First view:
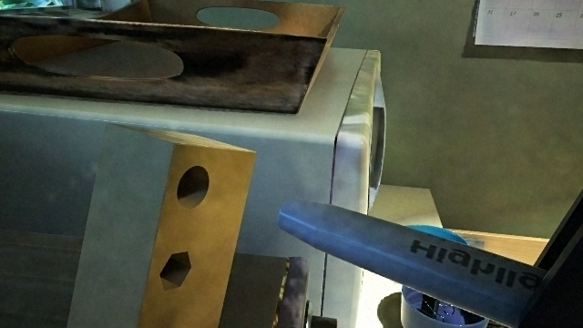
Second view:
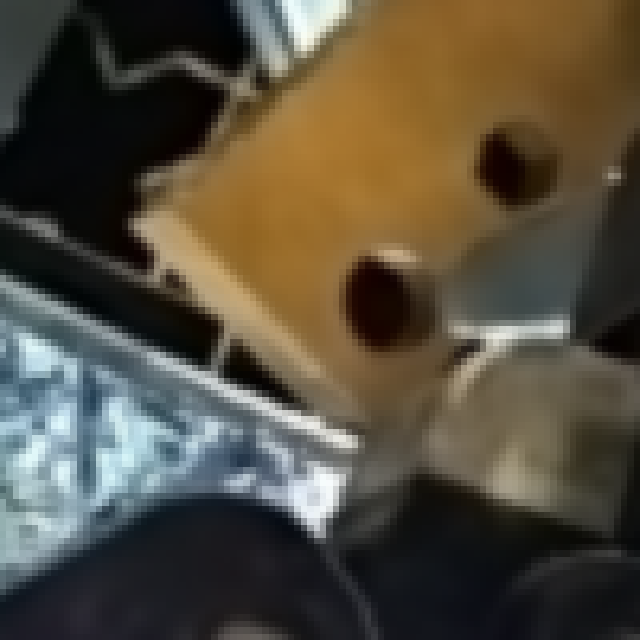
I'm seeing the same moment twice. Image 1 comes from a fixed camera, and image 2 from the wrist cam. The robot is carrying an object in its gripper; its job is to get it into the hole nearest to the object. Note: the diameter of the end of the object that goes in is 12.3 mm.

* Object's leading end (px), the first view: (286, 213)
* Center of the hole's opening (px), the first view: (193, 187)
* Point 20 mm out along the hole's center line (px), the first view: (244, 205)
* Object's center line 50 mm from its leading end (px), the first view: (474, 279)
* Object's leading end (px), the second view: (472, 297)
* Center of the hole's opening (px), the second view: (392, 302)
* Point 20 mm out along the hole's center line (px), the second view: (446, 297)
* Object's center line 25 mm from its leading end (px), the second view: (559, 274)
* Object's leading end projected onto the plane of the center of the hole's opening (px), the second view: (378, 304)
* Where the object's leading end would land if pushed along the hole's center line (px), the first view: (197, 182)

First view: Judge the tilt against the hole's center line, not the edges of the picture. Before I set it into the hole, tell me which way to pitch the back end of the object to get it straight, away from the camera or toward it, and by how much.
Toward the camera by 3.7°

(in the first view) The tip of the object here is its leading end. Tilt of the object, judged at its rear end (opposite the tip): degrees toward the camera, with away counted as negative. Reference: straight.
-3.7°

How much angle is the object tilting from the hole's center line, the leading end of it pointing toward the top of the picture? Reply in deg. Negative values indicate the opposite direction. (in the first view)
0.3
